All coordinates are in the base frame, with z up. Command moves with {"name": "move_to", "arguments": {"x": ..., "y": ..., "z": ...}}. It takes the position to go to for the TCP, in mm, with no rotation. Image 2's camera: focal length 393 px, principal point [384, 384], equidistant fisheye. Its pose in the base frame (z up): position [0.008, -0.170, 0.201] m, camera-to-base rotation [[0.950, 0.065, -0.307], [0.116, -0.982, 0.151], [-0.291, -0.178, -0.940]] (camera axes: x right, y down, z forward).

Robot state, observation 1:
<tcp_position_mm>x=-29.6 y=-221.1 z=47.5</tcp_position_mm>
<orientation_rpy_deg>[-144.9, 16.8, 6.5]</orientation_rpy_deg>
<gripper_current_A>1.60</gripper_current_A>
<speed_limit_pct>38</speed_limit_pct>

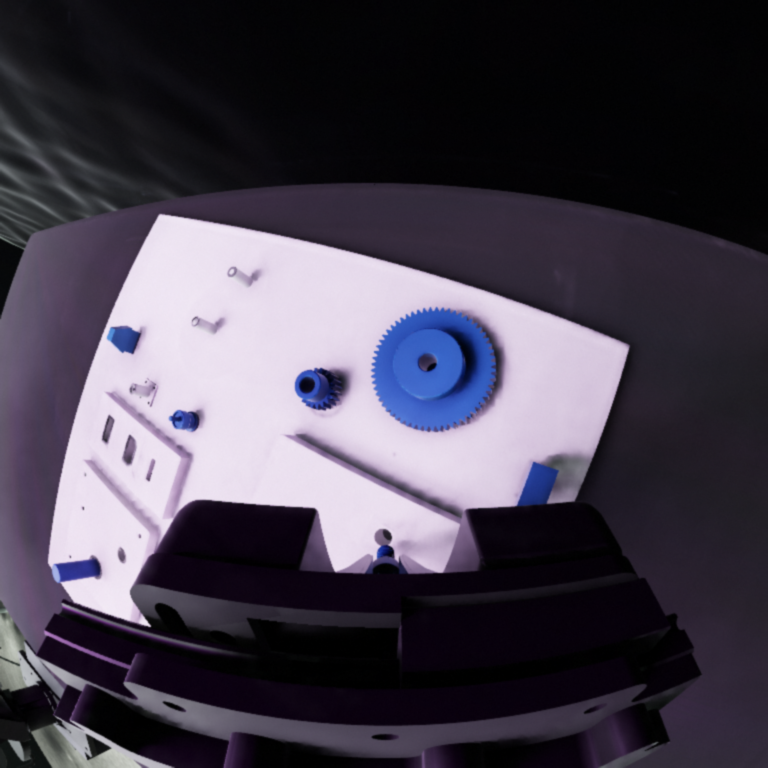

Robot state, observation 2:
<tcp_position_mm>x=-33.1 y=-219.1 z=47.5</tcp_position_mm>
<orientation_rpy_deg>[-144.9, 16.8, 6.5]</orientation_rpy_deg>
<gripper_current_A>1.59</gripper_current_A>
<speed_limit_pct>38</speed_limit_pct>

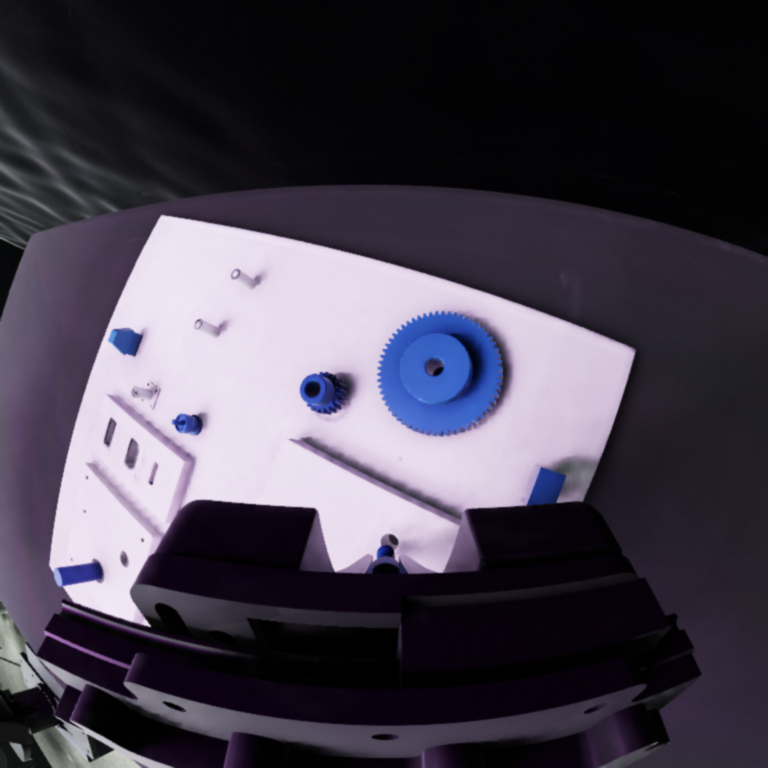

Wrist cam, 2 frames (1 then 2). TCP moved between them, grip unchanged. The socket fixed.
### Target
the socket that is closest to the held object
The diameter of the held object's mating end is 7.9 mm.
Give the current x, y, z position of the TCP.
x=-33.1 y=-219.1 z=47.5

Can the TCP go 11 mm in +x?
{"name": "move_to", "arguments": {"x": -22.1, "y": -219.1, "z": 47.5}}

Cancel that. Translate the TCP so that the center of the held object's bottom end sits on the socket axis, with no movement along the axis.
{"name": "move_to", "arguments": {"x": -34.2, "y": -216.3, "z": 47.5}}
